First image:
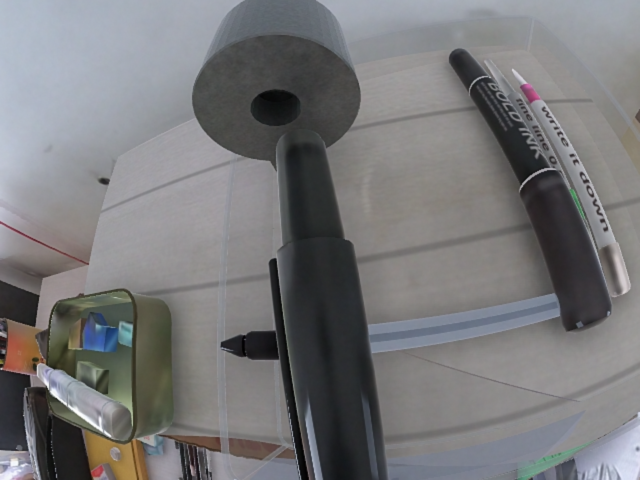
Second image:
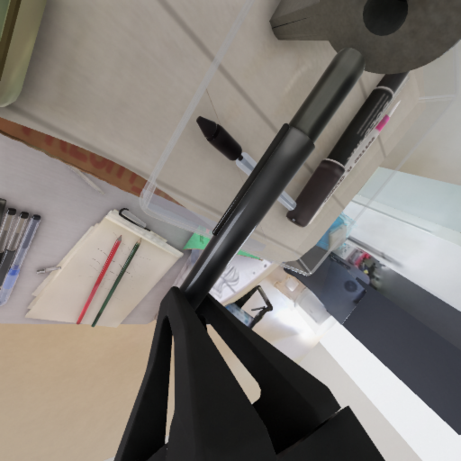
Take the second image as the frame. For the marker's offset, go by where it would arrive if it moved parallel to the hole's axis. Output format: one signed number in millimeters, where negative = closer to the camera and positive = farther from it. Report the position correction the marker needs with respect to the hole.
-7

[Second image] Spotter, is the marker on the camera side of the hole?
No

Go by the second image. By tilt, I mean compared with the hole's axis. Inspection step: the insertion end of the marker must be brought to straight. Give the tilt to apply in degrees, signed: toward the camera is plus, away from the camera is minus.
-5°
